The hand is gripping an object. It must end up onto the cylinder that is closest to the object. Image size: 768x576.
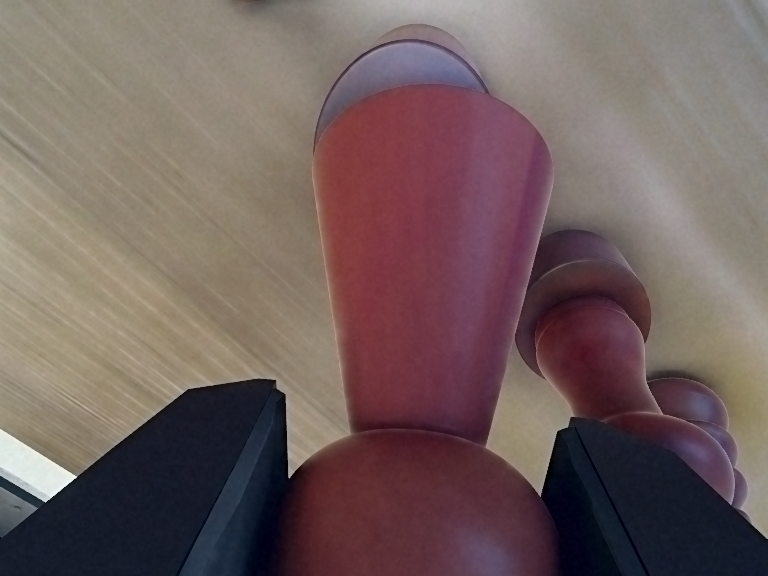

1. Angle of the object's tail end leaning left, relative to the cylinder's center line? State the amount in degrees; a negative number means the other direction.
0

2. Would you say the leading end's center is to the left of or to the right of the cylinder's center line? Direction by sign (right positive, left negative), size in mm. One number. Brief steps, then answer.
Leading end at (429, 186), cylinder at (406, 169)
Gap along the axis ≈ 9.7 mm
Pushed straight on, it lands at (430, 168)
Its miss has a component of 23.5 px right
Scale that way ≈ 5.54 px/mm
Offset = 23.5 / 5.54 = 4.2 mm
So: 4.2

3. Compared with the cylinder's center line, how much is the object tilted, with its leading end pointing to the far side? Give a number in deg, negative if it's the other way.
-26

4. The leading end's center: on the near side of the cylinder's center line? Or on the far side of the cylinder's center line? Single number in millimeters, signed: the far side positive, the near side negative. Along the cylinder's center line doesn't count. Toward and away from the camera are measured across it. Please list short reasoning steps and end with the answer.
Leading end at (429, 186), cylinder at (406, 169)
Gap along the axis ≈ 9.7 mm
Pushed straight on, it lands at (430, 168)
Its miss has a component of 2.4 px to the near side
Scale that way ≈ 5.43 px/mm
Offset = 2.4 / 5.43 = 0.4 mm
So: -0.4
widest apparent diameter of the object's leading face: 241 px
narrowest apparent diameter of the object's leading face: 174 px
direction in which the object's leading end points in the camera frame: [0.10, -0.83, 0.55]
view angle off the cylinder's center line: 18°
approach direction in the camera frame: [0.09, -0.51, 0.86]
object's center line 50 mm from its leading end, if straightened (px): (423, 396)
